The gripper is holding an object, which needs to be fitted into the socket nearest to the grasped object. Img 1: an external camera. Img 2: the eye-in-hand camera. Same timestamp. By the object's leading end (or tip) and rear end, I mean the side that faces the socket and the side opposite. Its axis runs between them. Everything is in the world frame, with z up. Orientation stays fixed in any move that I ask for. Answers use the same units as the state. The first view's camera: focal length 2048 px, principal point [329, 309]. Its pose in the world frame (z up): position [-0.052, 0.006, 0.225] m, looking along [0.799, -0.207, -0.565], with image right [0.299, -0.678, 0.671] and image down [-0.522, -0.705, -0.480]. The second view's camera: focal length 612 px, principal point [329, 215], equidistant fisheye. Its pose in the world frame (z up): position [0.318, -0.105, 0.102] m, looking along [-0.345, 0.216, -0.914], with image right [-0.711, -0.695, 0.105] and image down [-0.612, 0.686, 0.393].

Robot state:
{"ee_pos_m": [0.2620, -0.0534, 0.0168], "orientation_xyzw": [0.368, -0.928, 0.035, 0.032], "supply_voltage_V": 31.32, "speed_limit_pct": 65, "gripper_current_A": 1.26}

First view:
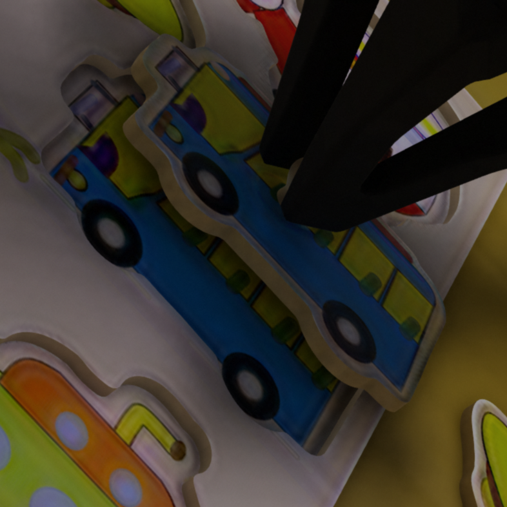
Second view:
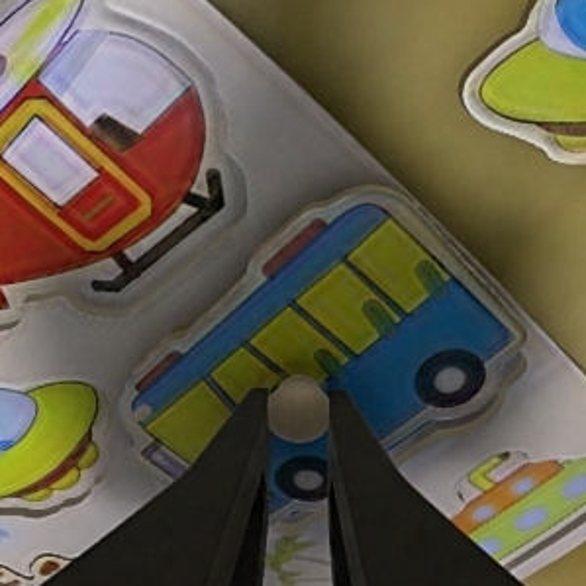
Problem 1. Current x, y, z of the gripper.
[0.2620, -0.0534, 0.0168]

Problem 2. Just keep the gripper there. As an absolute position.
[0.2620, -0.0534, 0.0168]
